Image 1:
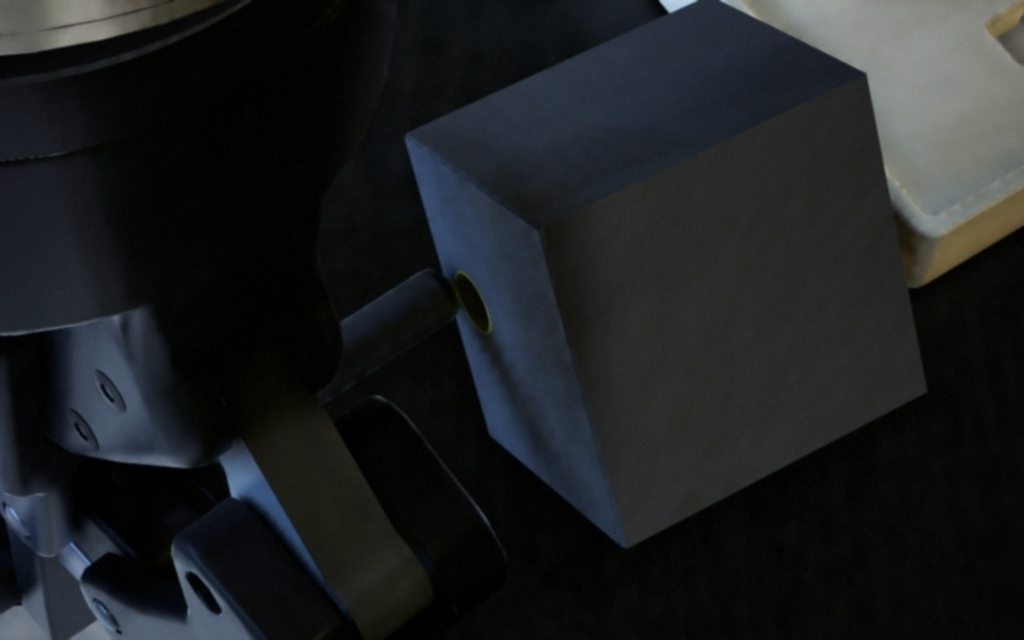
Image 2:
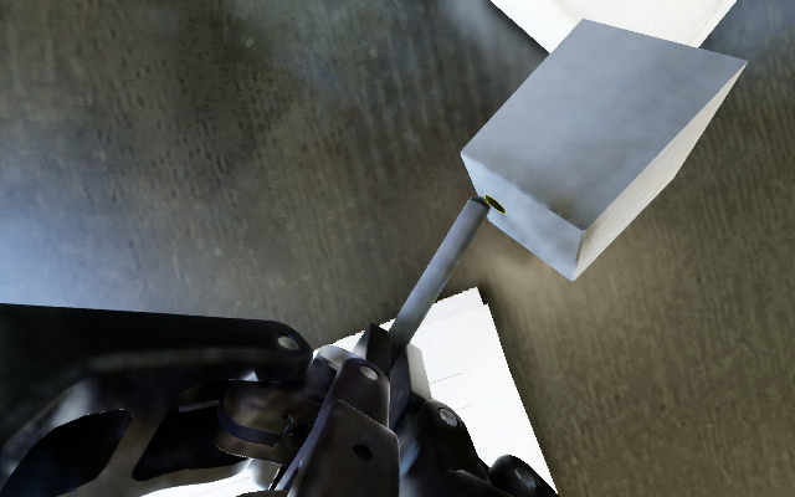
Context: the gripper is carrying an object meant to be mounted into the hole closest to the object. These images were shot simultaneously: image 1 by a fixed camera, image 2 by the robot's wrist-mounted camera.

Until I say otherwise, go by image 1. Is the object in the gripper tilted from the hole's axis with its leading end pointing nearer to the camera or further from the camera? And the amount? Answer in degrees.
further, 10 degrees
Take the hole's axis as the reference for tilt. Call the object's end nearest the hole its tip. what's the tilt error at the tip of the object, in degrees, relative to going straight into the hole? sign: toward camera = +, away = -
-10°
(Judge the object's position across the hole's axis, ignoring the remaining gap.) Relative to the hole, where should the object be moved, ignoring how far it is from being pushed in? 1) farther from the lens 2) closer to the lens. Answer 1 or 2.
2
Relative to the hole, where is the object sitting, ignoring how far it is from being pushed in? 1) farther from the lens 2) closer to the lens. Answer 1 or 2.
1
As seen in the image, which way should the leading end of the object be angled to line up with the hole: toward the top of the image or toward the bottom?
bottom
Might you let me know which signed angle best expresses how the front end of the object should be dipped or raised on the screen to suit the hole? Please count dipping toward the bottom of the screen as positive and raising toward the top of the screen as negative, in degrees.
+7°
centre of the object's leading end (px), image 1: (451, 285)
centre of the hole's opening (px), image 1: (472, 302)
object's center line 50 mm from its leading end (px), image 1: (179, 461)
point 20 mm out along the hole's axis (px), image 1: (352, 360)
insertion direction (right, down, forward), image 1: [0.86, -0.42, 0.31]
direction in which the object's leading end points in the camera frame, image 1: [0.74, -0.49, 0.47]
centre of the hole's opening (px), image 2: (495, 204)
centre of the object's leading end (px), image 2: (483, 198)
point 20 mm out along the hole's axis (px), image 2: (456, 245)
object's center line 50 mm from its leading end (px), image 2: (409, 319)
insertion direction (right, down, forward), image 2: [0.68, -0.73, -0.05]
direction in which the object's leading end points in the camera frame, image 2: [0.53, -0.85, 0.05]
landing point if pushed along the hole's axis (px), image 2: (485, 196)
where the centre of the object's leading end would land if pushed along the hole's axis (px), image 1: (457, 282)
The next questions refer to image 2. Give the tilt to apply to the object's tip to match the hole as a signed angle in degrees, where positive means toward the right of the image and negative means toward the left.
+11°
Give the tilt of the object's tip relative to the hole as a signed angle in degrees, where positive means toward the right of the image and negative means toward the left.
-11°
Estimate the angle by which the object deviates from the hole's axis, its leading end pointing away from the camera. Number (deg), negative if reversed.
5
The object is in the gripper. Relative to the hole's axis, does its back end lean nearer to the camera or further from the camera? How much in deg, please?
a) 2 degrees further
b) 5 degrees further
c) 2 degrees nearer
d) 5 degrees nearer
d
